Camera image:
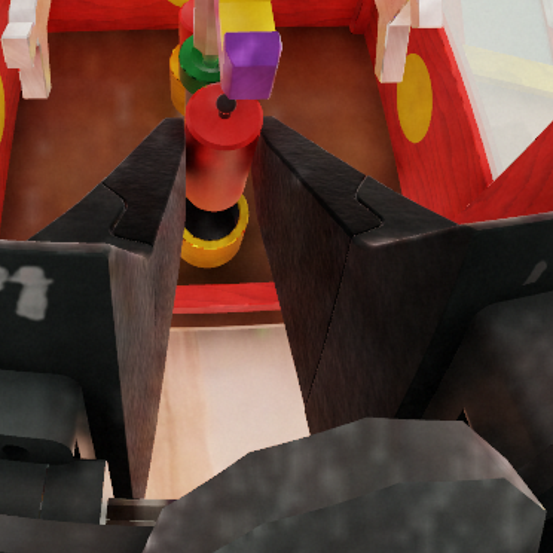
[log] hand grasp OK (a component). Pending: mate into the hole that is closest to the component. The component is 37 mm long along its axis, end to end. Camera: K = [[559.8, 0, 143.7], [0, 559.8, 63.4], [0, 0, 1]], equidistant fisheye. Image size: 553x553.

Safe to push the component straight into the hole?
Yes. It's lined up and straight, so push it straight in.
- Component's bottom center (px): (213, 183)
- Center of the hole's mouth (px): (210, 212)
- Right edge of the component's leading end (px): (243, 187)
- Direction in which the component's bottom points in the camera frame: [0.04, 0.57, 0.82]
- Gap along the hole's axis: 0.0189 m
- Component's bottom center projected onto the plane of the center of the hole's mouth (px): (209, 213)
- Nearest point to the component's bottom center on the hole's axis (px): (213, 182)
